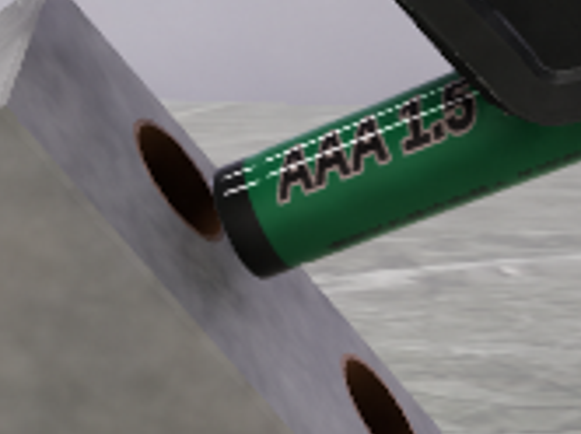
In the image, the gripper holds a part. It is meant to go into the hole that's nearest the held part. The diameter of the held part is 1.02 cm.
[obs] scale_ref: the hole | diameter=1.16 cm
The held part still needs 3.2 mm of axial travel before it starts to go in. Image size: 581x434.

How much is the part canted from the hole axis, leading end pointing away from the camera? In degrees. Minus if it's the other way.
-1.8
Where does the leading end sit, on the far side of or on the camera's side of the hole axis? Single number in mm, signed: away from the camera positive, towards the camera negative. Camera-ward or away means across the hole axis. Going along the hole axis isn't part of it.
-4
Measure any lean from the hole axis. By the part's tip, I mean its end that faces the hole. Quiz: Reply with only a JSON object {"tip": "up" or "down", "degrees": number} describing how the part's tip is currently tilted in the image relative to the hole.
{"tip": "up", "degrees": 9.8}
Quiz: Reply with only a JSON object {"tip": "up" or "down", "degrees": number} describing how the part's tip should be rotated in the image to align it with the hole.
{"tip": "down", "degrees": 9.8}
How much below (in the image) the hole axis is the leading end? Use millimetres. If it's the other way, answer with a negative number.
6
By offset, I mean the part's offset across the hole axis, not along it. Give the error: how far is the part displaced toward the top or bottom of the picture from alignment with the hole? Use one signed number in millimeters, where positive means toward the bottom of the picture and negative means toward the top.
+6 mm
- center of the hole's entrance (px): [179, 179]
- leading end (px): [234, 226]
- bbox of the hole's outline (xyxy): [138, 124, 220, 236]
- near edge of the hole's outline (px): [160, 190]
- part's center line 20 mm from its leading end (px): [466, 135]
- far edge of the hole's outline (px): [197, 169]
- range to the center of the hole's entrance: 14.6 cm
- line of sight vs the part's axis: 74.3°
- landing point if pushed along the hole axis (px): [204, 244]
